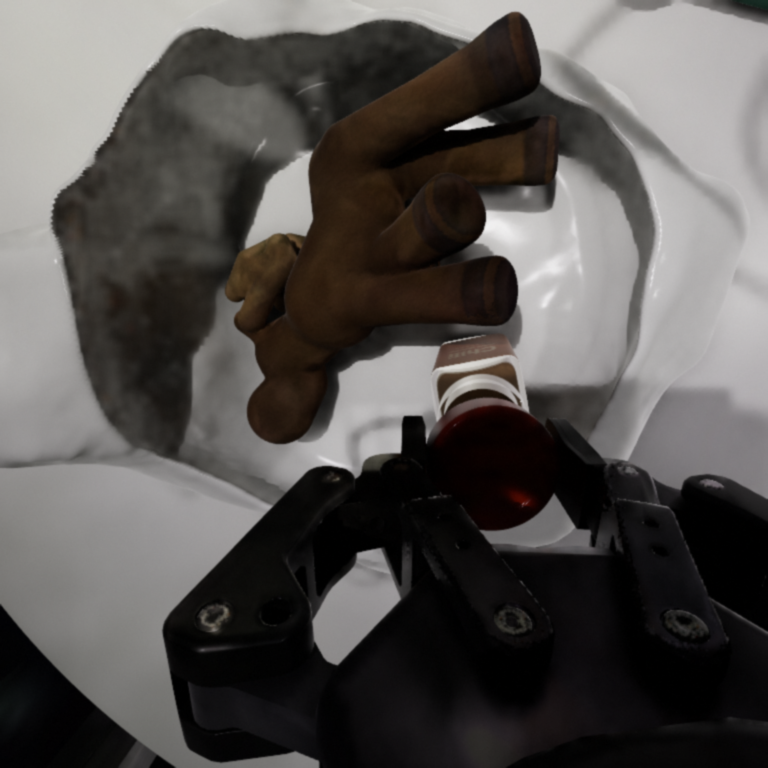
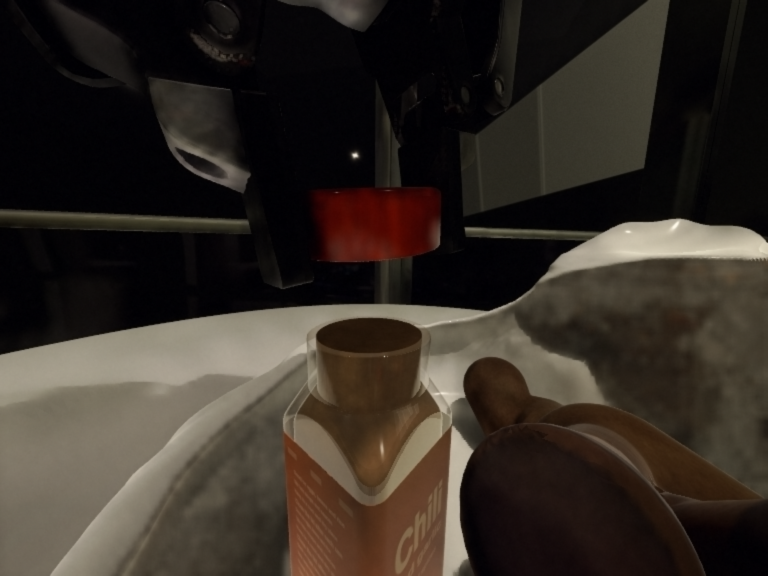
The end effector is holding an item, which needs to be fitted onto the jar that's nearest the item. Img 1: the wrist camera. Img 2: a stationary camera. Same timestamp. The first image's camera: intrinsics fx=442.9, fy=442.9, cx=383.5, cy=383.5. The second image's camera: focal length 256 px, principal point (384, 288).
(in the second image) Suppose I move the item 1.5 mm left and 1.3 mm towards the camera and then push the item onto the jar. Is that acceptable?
No. That move goes the wrong way. Swing the item's rear end 3° right and 10° away from the camera, pivoting on its leading end. Move the item 1.5 mm right and 1.3 mm towards the camera. Then push it straight on.
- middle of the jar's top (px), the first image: (482, 426)
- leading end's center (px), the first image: (485, 456)
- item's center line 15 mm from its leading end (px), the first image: (493, 470)
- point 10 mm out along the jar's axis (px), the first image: (482, 434)
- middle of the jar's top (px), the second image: (369, 331)
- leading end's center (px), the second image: (365, 244)
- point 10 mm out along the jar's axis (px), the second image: (369, 300)
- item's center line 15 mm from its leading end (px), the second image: (362, 191)
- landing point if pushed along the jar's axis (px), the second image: (364, 329)
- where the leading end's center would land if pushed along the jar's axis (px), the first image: (483, 430)
